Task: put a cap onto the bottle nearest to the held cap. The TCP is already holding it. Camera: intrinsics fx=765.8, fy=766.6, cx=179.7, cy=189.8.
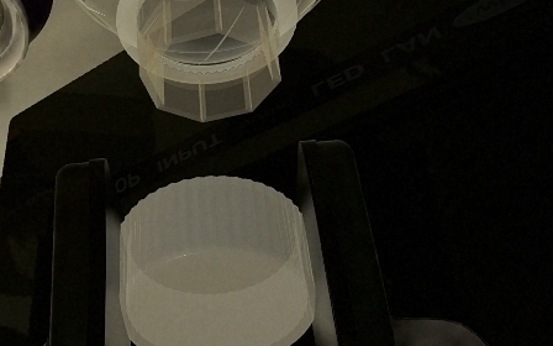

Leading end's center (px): x=212, y=243
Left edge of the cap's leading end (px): x=117, y=249
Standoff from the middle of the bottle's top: 28.7 mm
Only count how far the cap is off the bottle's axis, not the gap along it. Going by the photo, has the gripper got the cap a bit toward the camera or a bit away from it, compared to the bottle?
A bit away from the camera, 5.1 mm.
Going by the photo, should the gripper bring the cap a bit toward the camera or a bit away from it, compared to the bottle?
A bit toward the camera, 5.1 mm.
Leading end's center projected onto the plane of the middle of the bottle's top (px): x=203, y=98
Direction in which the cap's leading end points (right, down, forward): [-0.02, -0.71, 0.71]
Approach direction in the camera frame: [-0.03, -0.84, 0.55]
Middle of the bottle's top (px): x=211, y=78
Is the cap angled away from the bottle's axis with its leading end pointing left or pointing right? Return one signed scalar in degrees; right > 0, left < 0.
-1
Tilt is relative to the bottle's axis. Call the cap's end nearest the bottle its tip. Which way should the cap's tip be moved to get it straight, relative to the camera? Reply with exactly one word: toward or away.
toward
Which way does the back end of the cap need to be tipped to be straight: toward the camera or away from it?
The back end needs to be tipped away from the camera.
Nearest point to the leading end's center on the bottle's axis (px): x=221, y=225
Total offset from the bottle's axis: 5.3 mm
